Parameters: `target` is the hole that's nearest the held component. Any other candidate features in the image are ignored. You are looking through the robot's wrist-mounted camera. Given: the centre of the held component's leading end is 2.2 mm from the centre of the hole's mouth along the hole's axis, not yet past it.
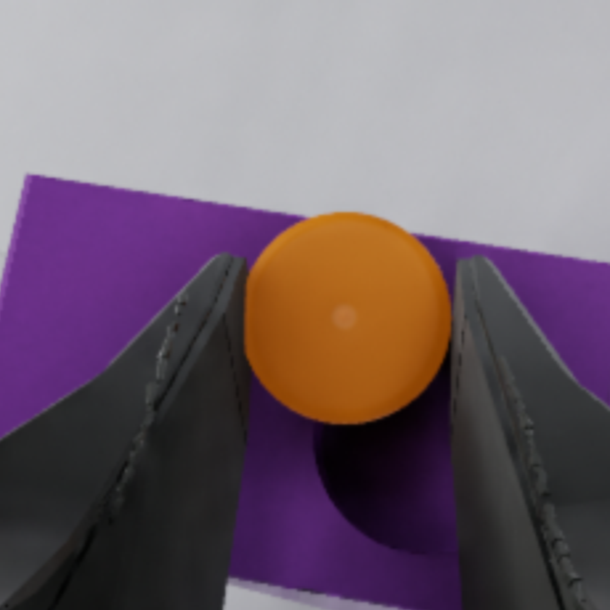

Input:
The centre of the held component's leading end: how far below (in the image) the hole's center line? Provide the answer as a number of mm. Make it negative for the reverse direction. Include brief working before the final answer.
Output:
Leading end at [349, 320], hole at [427, 436]
Gap along the axis ≈ 2.2 mm
Pushed straight in, it lands at [352, 323]
Its miss has a component of 113.4 px up in the image
Scale that way ≈ 9.58 px/mm
Offset = 113.4 / 9.58 = 11.8 mm
Answer: -11.8
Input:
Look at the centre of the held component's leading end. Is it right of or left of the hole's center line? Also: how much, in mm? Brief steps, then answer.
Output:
Leading end at [349, 320], hole at [427, 436]
Gap along the axis ≈ 2.2 mm
Pushed straight in, it lands at [352, 323]
Its miss has a component of 74.9 px left
Scale that way ≈ 9.52 px/mm
Offset = 74.9 / 9.52 = 7.9 mm
Answer: 7.9 mm left
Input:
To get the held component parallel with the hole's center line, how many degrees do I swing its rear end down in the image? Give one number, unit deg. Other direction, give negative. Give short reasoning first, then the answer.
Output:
Leading end at [349, 320]
10 mm back along its center line: [344, 316]
If it were straight, that would be at [338, 306]
The difference has a component of 10.2 px down in the image
At about 10.16 px/mm, that's 10.2 / 10.16 = 1.0 mm
Its rear end leans asin(1.0 / 10) = 6° that way, so its leading end points up in the image
Answer: -6
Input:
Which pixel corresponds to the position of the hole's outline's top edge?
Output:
[426, 322]
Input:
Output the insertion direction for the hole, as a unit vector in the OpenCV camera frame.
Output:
[0.08, 0.22, 0.97]
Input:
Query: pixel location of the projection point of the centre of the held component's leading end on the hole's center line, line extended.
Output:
[425, 434]
